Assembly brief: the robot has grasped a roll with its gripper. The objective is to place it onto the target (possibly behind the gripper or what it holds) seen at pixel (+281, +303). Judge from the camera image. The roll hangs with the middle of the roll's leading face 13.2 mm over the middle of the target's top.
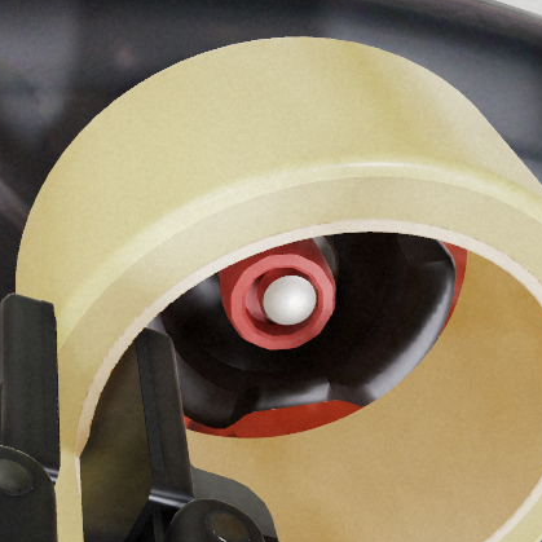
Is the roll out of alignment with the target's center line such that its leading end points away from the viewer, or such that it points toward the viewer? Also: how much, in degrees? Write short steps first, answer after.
If it were straight, the roll would be seen about 24° from end-on
It's seen about 34° from end-on
Its tail end leans 34 - 24 = 10° away from the viewer, so its leading end points toward the viewer
Answer: 10° toward
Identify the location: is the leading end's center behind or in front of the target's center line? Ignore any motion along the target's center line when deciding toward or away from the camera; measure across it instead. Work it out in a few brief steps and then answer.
Leading end at [274, 284], target at [281, 303]
Gap along the axis ≈ 13.2 mm
Pushed straight on, it lands at [266, 260]
Its miss has a component of 45.6 px toward the viewer
Scale that way ≈ 4.46 px/mm
Offset = 45.6 / 4.46 = 10.2 mm
Answer: in front
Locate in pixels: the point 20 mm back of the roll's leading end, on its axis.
[295, 343]
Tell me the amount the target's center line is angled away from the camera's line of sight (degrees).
25
